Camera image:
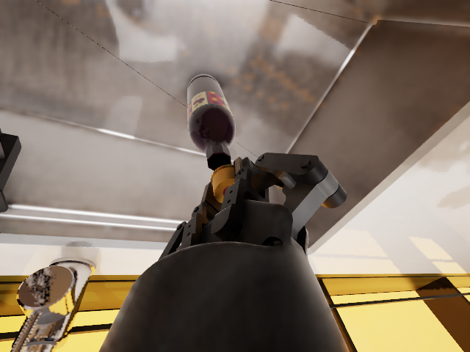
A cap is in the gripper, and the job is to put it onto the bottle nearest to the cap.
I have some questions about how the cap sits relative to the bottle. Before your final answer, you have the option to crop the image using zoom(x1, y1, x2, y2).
zoom(170, 100, 270, 200)
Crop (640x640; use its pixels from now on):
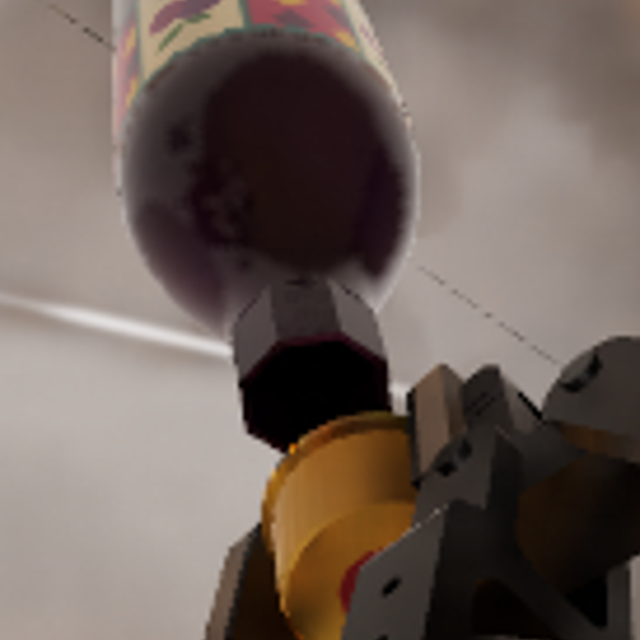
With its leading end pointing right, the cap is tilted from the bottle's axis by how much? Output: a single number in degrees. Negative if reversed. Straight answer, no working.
+0.3
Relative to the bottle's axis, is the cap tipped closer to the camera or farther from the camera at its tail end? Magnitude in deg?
Closer, 9.0°
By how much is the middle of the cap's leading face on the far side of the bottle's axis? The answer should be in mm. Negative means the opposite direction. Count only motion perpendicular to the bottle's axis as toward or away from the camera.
+2.6
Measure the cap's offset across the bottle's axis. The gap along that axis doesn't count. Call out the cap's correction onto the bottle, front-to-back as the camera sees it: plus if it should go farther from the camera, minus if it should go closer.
-2.6 mm
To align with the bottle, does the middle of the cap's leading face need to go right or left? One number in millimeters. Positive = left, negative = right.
+4.6
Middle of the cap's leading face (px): [372, 510]
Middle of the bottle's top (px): [316, 397]
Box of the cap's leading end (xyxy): [261, 412, 481, 598]
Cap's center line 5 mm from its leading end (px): [376, 528]
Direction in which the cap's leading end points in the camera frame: [-0.15, -0.52, 0.84]
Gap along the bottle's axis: 26.4 mm
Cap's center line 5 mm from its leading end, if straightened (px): [377, 532]
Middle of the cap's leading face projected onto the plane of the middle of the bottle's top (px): [347, 404]
